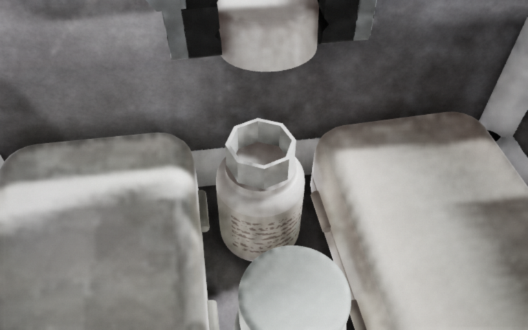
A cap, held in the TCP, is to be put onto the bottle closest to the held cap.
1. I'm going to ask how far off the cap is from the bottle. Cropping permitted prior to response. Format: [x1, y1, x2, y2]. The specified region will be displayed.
[150, 0, 450, 300]
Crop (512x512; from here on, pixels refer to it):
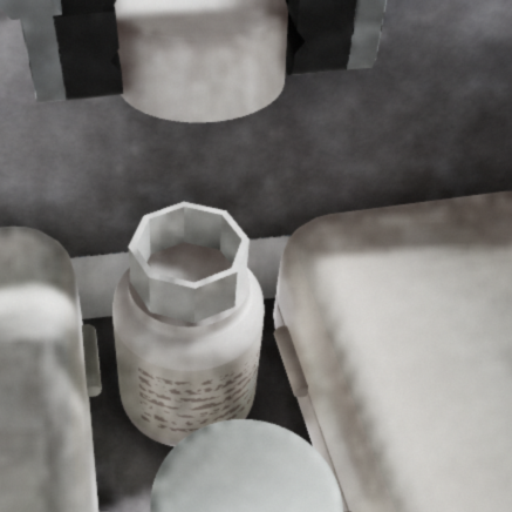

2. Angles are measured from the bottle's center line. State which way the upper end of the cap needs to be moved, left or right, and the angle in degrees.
Right, 2 degrees

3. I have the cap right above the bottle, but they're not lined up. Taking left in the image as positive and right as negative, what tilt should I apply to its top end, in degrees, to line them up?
-2°

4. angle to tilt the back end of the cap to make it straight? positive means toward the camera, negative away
+8°

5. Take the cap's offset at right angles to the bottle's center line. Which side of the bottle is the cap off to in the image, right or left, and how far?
Right, 1.7 mm

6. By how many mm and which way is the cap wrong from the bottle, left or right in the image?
1.7 mm right

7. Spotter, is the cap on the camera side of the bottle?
No

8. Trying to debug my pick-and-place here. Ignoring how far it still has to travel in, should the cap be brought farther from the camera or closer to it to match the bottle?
Closer

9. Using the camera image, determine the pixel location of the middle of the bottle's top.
[189, 242]

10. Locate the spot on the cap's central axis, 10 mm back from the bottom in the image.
[199, 27]

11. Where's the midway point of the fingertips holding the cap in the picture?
[200, 71]

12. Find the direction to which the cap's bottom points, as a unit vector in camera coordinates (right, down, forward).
[0.02, 0.76, 0.65]

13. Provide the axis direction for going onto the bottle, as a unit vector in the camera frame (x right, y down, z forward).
[-0.01, 0.67, 0.74]

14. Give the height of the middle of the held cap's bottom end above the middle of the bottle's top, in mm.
33.0 mm

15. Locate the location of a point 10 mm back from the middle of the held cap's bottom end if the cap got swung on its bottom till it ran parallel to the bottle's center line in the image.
[202, 31]

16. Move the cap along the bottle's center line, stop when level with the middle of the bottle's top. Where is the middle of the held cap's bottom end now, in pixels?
[198, 216]

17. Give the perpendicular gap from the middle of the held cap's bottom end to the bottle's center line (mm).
7.8 mm
